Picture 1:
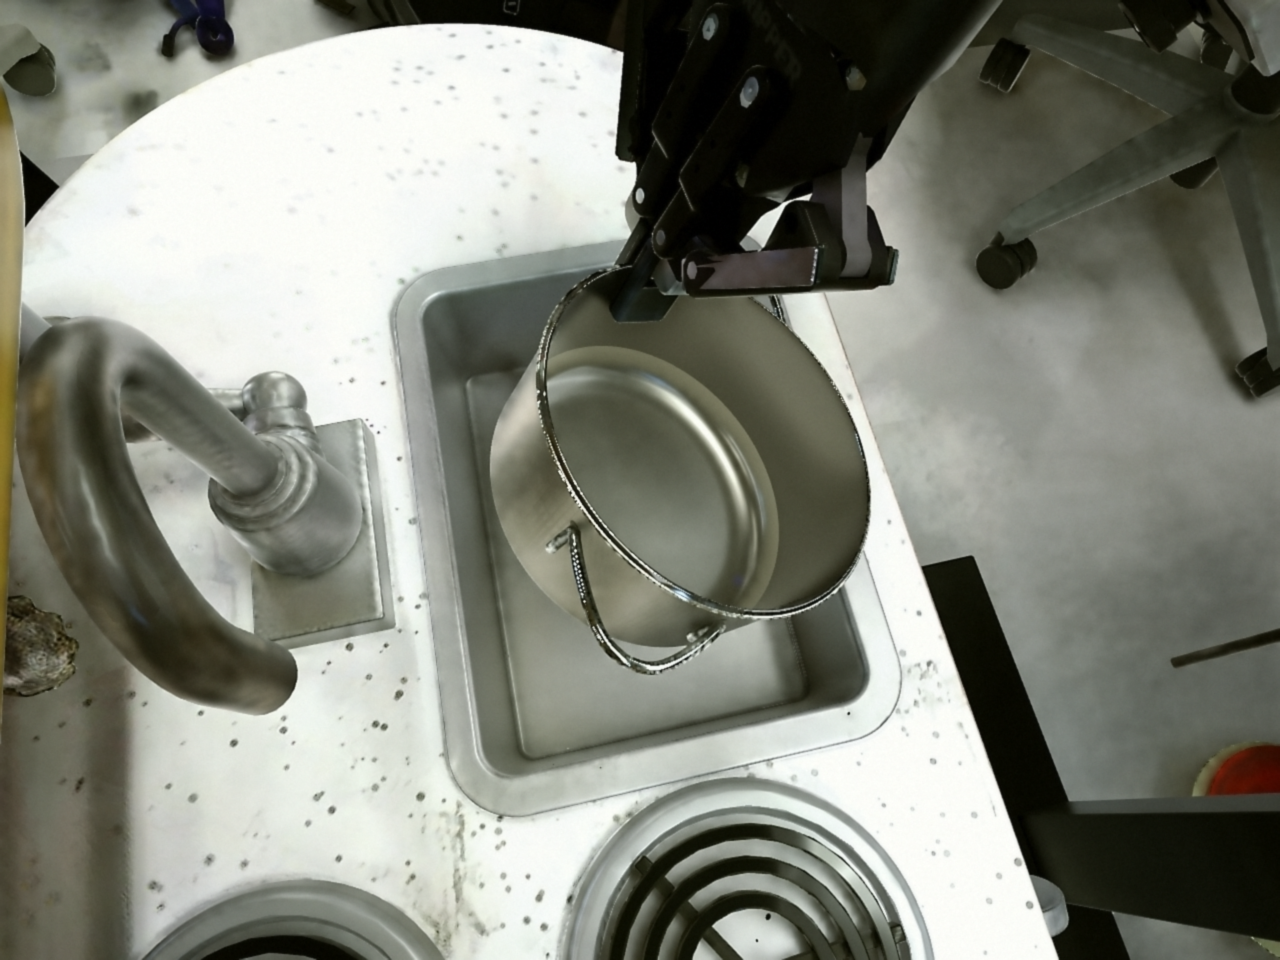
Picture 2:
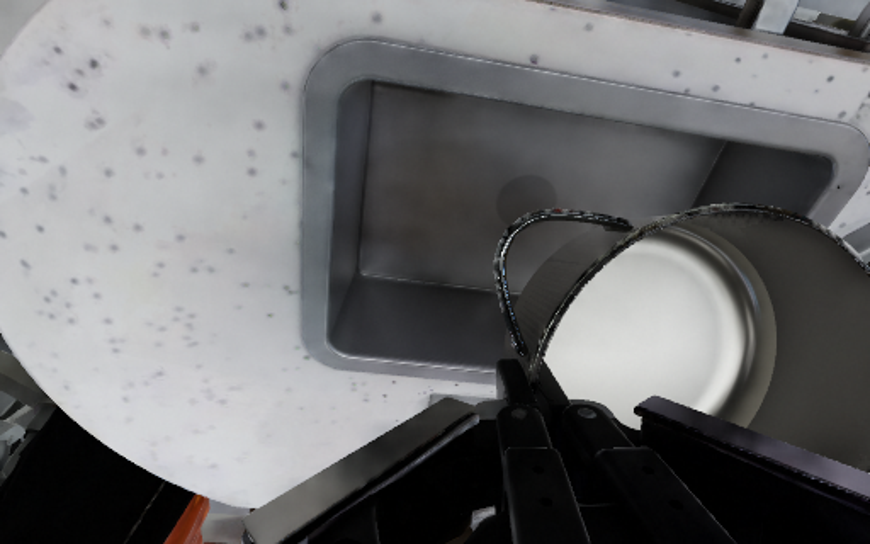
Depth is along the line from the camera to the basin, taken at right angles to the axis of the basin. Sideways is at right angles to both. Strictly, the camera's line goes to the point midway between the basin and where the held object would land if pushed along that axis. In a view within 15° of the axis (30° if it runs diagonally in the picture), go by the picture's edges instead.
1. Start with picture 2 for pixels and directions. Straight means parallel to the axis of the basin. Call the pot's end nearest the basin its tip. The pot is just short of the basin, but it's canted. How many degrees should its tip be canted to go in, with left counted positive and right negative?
-17°

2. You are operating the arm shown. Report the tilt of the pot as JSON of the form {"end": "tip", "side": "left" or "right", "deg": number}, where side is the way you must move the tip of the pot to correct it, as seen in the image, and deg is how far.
{"end": "tip", "side": "right", "deg": 17}

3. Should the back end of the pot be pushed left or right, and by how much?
Left, 17°

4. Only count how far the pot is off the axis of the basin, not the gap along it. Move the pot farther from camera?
No

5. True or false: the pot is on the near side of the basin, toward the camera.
False

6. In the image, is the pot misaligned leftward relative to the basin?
No

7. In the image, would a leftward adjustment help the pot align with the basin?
Yes

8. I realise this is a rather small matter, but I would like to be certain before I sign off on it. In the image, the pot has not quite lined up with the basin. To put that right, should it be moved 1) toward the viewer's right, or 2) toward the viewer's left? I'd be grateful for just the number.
2

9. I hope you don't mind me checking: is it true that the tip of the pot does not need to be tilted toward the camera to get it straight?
No

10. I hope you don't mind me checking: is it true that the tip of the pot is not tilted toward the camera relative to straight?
Yes
